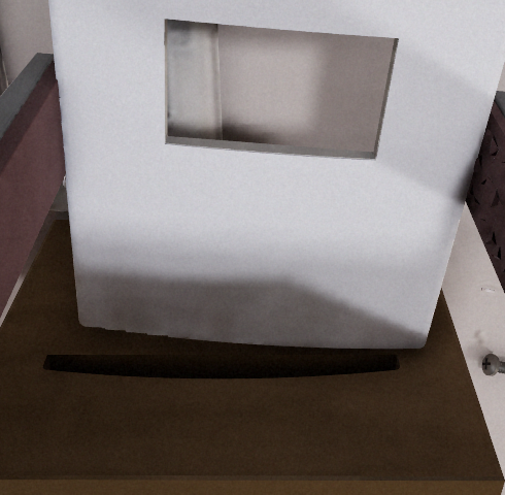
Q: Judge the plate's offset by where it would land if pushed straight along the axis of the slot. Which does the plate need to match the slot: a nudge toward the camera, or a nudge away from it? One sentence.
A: It needs a nudge toward the camera.

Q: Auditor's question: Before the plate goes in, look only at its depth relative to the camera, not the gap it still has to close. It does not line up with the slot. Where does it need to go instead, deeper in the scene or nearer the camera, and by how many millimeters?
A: Nearer the camera, 5.4 mm

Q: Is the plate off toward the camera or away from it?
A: away

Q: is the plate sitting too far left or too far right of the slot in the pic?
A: too far right

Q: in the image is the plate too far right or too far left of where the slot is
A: too far right

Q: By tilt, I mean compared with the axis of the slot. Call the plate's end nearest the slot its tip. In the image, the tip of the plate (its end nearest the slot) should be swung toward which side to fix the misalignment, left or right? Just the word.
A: right
